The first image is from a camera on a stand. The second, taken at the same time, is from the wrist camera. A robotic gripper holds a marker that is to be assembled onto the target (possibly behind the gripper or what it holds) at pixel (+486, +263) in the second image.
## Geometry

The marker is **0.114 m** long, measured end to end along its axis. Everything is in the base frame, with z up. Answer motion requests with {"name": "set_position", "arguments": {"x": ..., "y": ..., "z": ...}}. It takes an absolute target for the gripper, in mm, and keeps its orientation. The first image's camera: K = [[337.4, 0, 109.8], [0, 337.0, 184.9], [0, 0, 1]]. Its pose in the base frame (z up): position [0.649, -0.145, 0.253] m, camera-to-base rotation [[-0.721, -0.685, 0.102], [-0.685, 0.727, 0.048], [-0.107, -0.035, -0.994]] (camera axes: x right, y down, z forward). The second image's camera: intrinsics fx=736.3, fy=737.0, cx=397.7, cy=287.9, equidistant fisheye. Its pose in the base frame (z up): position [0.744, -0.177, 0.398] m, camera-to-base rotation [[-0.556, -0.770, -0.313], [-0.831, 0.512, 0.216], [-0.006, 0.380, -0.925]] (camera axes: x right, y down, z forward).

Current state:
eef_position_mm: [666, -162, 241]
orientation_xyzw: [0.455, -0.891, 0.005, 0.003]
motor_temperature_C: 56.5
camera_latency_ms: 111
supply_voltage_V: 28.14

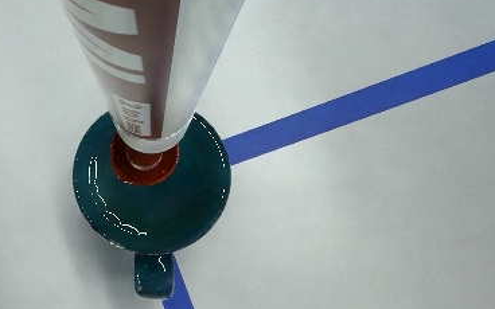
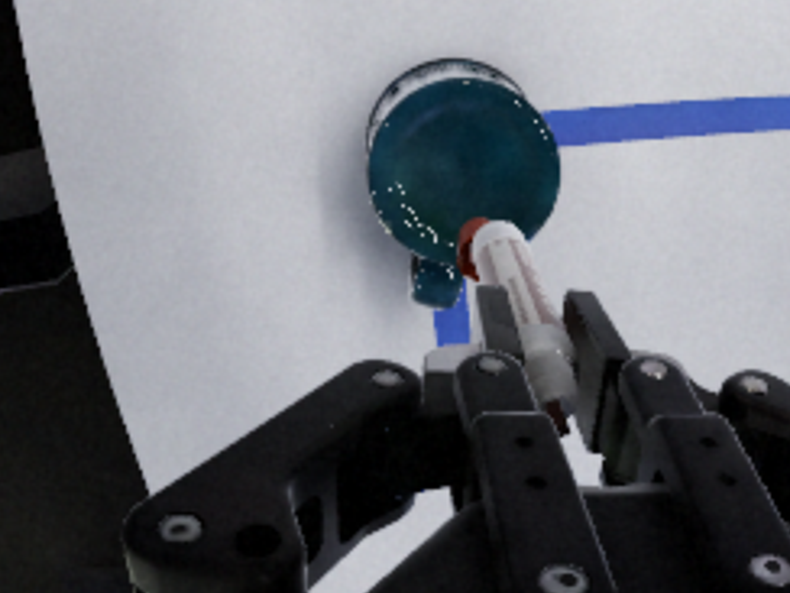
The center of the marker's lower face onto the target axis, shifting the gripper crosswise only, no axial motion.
{"name": "set_position", "arguments": {"x": 662, "y": -155, "z": 241}}
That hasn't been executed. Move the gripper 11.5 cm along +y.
{"name": "set_position", "arguments": {"x": 666, "y": -47, "z": 241}}
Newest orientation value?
[0.455, -0.891, 0.005, 0.003]
